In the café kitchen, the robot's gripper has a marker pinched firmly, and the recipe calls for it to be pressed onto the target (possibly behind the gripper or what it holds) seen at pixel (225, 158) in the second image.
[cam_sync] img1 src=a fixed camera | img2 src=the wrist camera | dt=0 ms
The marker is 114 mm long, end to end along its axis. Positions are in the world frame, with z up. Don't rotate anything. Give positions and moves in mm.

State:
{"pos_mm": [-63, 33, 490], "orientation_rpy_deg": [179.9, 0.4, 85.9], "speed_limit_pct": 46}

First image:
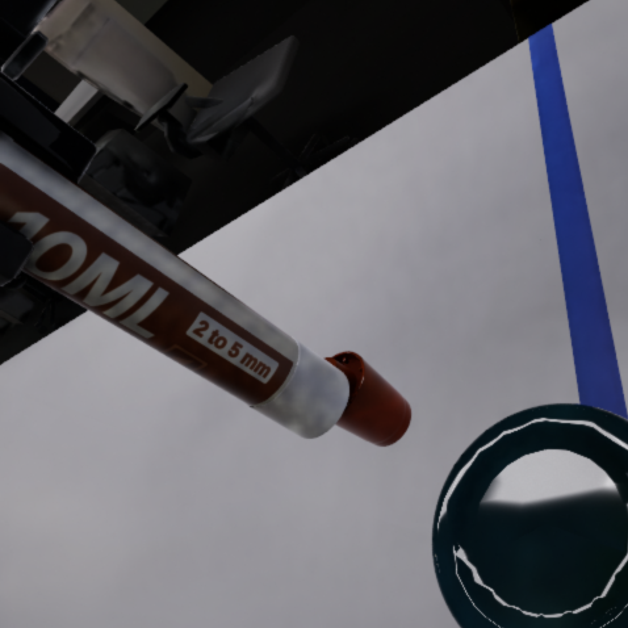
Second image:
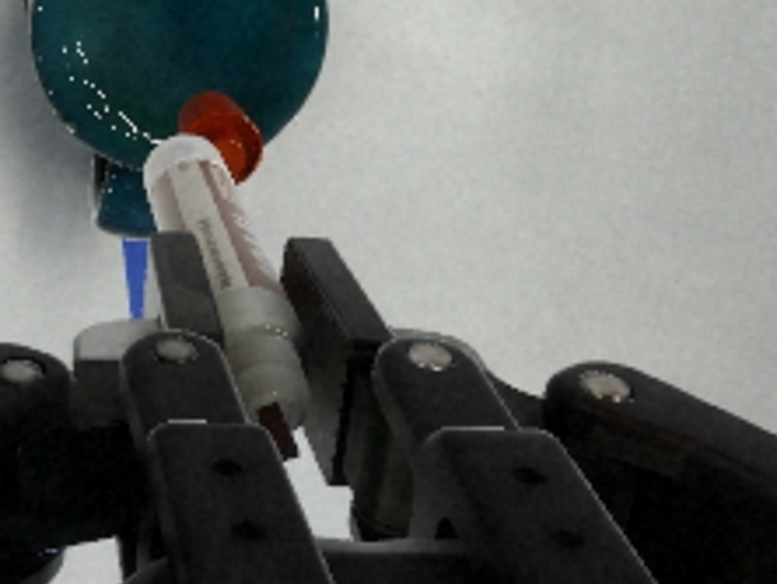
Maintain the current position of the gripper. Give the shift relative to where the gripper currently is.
[0, 0, 0]
